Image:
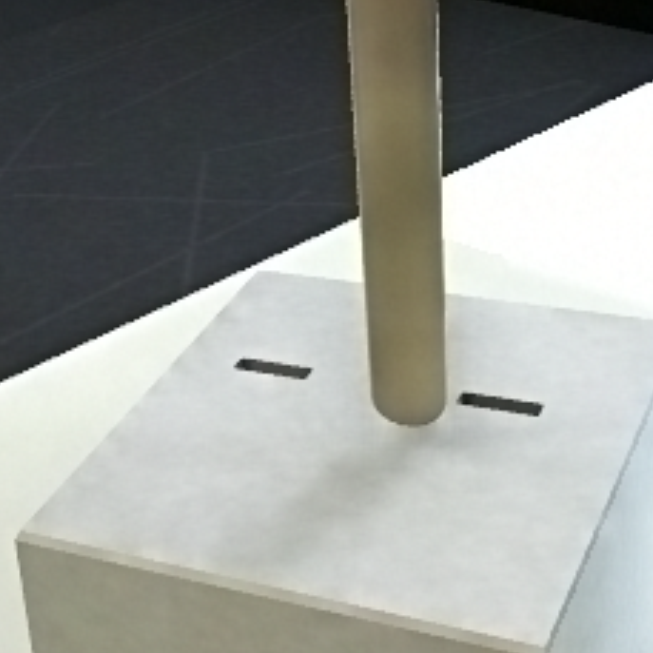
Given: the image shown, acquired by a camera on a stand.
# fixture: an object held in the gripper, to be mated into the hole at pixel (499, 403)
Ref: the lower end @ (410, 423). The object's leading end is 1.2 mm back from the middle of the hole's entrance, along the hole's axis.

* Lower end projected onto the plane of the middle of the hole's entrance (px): (410, 435)
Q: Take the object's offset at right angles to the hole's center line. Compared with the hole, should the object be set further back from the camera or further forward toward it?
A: Further back
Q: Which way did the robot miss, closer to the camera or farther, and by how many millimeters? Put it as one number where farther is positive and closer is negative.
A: -5 mm
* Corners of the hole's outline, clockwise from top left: (462, 391), (545, 404), (538, 416), (454, 403)
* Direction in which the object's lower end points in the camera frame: [0.14, 0.83, 0.54]
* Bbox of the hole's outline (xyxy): [454, 391, 545, 416]
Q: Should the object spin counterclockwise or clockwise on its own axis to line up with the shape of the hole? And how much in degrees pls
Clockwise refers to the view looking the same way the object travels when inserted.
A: Clockwise, 10 degrees
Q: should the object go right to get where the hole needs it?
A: yes
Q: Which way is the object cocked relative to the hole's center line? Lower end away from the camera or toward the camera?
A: Away
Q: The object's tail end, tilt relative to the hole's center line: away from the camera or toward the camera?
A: Toward
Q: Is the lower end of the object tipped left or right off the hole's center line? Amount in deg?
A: Right, 1 degree
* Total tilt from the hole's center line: 5 degrees
